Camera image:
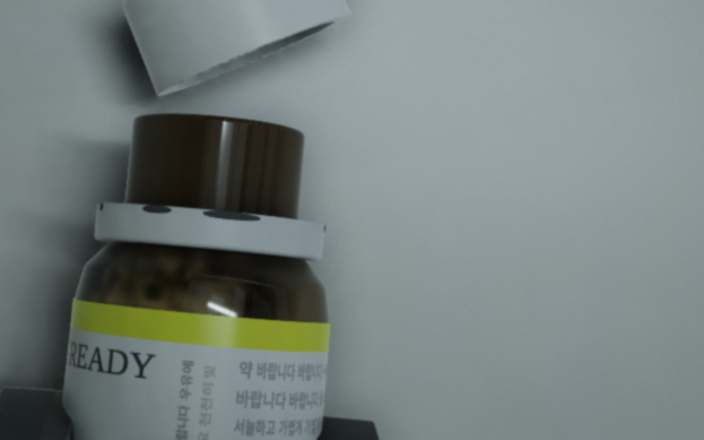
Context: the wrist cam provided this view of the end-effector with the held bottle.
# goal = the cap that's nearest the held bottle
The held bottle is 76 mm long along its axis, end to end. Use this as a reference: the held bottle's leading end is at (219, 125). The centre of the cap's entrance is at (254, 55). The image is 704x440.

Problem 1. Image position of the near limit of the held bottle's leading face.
(217, 115)

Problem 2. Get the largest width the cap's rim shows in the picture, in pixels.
174

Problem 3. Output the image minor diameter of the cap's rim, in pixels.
9

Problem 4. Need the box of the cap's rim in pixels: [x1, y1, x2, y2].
[174, 21, 335, 89]

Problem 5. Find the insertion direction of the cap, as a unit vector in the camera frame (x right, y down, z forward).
[-0.38, -0.92, 0.04]

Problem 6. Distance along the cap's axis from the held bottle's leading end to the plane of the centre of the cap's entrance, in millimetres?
5.4 mm

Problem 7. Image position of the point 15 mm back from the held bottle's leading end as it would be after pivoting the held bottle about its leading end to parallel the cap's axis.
(280, 271)

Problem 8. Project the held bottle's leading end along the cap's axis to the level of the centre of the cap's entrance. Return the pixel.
(197, 73)

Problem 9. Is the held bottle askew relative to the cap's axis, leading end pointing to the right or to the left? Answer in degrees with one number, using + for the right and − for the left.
28

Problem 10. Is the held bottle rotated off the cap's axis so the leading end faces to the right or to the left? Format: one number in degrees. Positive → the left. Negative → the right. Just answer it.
-28

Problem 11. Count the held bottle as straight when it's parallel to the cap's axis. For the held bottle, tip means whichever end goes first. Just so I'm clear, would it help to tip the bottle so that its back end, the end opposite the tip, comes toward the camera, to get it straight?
No

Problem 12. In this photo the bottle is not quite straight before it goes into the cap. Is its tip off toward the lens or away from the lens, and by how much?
Away from the lens, 7°

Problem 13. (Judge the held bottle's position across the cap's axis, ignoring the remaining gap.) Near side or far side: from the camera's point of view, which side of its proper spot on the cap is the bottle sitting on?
Near side
